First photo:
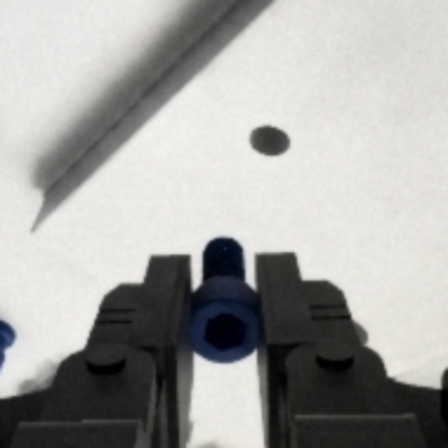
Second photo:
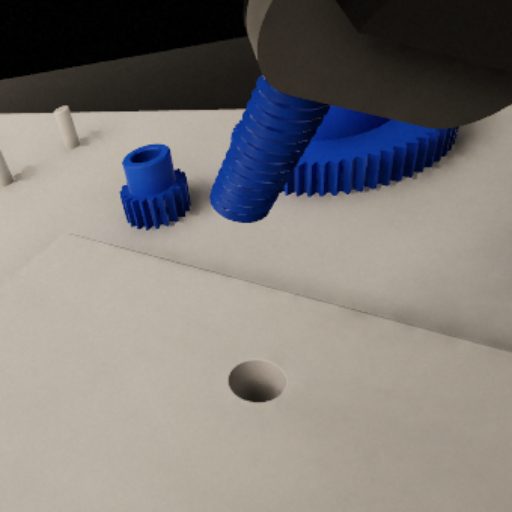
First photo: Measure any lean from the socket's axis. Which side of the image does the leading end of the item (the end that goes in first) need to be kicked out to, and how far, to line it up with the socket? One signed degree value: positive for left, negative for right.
-7°
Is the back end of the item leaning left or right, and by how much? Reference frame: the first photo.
Right, 7°
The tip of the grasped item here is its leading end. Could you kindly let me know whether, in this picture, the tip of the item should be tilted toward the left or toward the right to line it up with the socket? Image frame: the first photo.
The tip should be tilted toward the right.
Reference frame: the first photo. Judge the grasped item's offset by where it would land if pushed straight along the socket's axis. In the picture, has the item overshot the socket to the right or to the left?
It has overshot to the left.
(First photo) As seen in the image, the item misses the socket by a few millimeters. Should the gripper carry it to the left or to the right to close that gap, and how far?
To the right, 4 mm
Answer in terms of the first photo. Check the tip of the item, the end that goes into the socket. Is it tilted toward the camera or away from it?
Away from it
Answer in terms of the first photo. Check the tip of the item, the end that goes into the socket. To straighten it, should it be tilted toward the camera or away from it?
Toward the camera
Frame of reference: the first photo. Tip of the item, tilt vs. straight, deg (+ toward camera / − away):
-26°
